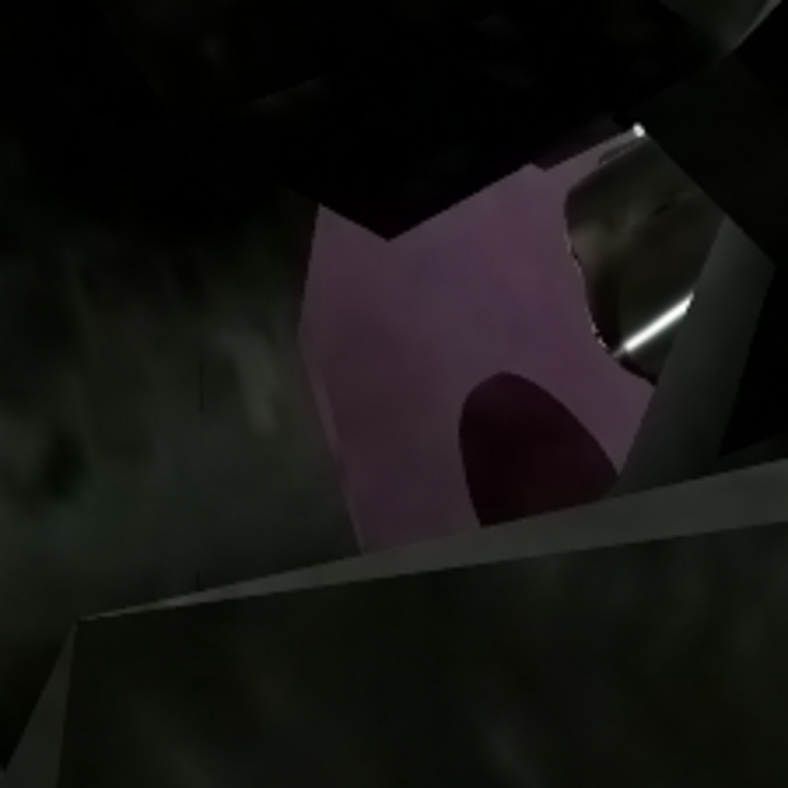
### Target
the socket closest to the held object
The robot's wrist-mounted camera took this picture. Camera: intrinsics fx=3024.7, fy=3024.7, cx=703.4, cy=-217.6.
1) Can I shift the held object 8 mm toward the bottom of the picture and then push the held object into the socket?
Not yet. Tilt the held object's tail end 5° toward the top of the picture and 6° away from the viewer, pivoting on its leading end. Then make that move, and push it straight in.
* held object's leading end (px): [649, 285]
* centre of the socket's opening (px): [561, 514]
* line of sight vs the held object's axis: 61°
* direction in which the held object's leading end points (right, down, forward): [-0.80, 0.46, 0.40]
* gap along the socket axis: 11 mm
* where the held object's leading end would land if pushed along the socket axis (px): [489, 383]
